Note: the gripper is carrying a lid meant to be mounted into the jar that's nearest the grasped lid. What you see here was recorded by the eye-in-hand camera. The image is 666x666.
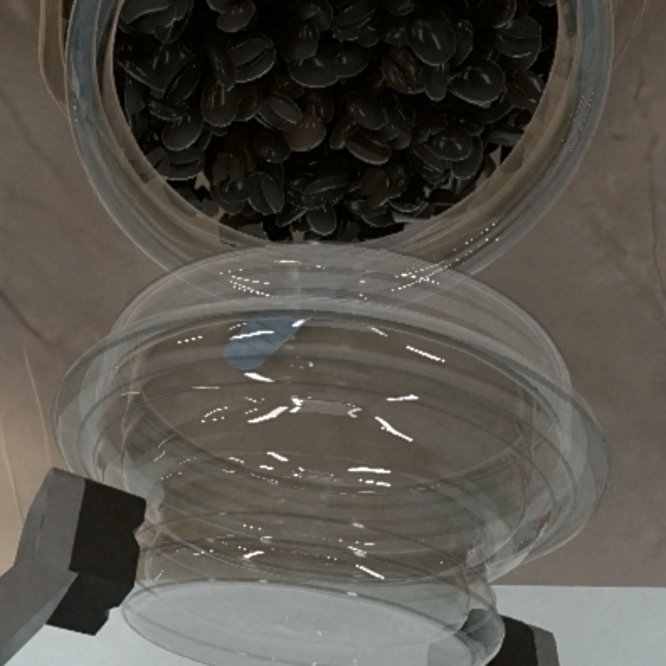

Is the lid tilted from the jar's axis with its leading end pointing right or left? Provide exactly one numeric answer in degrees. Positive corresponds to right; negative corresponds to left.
7
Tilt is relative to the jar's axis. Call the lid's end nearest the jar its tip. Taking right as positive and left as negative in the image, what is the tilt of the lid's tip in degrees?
7°
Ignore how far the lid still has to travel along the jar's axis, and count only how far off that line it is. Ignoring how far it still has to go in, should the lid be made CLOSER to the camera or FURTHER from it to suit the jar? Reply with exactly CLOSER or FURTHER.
CLOSER
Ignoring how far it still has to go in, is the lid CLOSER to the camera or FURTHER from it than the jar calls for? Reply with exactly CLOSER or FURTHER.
FURTHER
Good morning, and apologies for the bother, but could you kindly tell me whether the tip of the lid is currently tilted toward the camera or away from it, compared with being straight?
Toward
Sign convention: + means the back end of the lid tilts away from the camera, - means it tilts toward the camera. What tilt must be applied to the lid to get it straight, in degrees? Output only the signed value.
-8
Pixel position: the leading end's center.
(330, 392)
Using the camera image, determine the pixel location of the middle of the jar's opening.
(329, 131)
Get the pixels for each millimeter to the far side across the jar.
5.0
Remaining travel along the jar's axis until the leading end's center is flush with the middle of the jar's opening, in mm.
40.8 mm
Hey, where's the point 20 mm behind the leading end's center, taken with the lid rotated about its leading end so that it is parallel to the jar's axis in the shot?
(331, 484)
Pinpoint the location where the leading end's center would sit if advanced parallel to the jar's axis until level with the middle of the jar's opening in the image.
(328, 237)
